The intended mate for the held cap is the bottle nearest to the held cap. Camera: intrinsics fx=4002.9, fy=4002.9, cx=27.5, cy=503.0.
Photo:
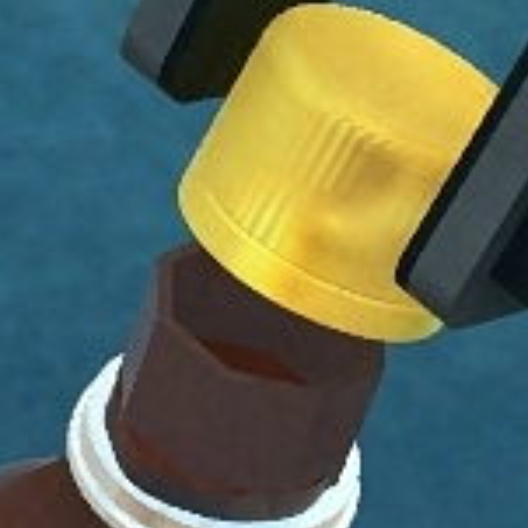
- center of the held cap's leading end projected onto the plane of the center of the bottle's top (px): (287, 299)
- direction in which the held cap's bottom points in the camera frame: [-0.42, 0.77, 0.48]
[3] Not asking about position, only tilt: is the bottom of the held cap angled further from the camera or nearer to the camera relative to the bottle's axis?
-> nearer
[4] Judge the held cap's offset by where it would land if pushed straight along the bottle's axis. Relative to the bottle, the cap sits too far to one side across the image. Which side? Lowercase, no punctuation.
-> right
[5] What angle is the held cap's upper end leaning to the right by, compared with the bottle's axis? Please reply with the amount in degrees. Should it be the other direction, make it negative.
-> +7
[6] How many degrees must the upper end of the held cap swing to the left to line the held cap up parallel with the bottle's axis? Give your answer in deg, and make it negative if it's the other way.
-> +7
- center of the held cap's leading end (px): (307, 248)
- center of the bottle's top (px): (273, 310)
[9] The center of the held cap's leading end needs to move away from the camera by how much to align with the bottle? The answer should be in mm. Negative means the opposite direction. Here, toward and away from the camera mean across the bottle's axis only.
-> -2.3
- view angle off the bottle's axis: 52°
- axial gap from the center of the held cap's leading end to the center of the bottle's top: 6.7 mm
